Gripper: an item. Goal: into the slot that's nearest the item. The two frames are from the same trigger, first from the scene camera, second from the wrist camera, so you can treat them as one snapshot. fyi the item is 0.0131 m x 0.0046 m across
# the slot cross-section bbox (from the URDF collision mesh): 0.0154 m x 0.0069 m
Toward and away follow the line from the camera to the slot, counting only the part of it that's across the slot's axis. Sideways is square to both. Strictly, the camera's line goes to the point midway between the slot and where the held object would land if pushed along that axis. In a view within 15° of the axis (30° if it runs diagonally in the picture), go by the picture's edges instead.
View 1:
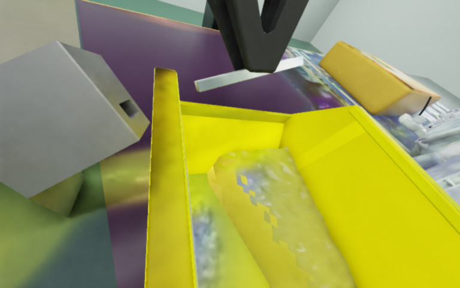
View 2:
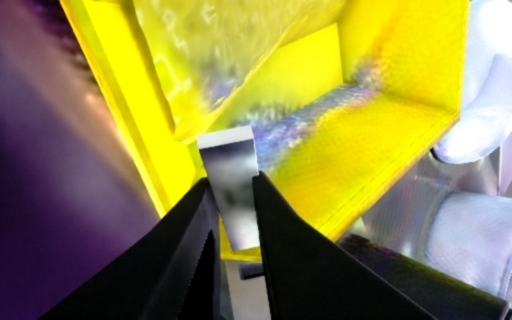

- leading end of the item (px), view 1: (196,86)
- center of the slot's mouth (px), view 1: (130,108)
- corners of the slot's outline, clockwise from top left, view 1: (118,103), (129,99), (139,112), (131,119)
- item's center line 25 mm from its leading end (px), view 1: (244,74)
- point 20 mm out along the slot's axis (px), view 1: (171,88)
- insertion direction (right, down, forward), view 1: [-0.87, 0.49, -0.10]
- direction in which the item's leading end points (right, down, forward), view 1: [-0.93, 0.32, -0.19]
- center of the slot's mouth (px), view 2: (256,268)
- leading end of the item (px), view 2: (248,242)
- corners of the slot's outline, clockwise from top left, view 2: (237,264), (272,257), (275,273), (240,280)
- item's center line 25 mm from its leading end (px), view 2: (240,205)
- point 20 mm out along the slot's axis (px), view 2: (254,259)
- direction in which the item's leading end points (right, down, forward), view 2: [0.08, 0.64, 0.77]
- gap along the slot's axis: 30.5 mm
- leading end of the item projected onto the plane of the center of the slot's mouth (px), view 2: (252,259)
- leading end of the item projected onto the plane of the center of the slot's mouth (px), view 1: (136,116)
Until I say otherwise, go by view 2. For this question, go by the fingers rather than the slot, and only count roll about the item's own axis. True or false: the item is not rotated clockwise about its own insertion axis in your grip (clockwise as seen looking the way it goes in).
True
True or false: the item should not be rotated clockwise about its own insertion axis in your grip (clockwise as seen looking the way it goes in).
False
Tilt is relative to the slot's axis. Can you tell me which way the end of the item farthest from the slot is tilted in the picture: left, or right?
Left
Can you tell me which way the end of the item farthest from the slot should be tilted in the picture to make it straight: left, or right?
Right
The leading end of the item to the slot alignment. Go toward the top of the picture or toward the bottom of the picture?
down
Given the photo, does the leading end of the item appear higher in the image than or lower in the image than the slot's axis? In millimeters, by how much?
higher, 3.8 mm
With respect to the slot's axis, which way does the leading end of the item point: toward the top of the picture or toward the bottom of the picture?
down
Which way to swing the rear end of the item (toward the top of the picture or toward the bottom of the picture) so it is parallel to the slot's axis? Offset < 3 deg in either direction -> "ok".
down
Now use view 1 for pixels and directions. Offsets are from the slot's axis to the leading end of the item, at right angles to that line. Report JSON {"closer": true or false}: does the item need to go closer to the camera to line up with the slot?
{"closer": true}
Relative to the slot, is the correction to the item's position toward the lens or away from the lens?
Toward the lens
